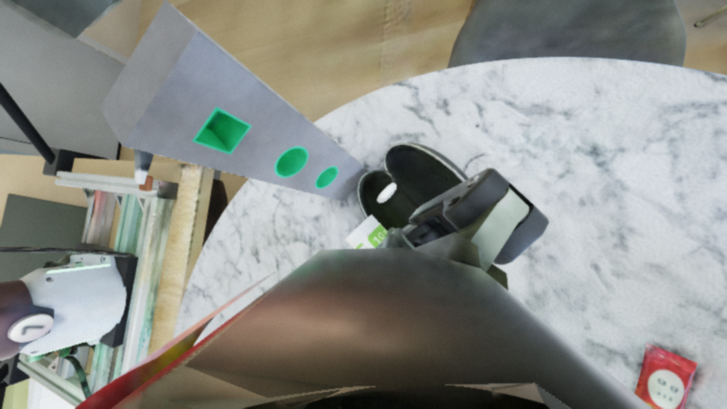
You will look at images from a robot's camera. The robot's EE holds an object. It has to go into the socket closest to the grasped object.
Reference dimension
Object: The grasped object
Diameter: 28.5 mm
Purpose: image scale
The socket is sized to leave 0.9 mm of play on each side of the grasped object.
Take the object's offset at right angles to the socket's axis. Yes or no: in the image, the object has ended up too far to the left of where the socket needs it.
No
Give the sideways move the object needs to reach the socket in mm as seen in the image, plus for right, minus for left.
-3.0 mm
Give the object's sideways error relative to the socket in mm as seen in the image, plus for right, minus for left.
+3.0 mm
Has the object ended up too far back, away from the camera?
Yes
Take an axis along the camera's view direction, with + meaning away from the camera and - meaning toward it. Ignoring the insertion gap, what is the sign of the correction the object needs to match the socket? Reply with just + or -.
-
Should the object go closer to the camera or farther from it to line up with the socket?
Closer
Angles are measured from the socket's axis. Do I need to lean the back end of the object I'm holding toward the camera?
Yes.
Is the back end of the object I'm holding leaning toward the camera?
No.
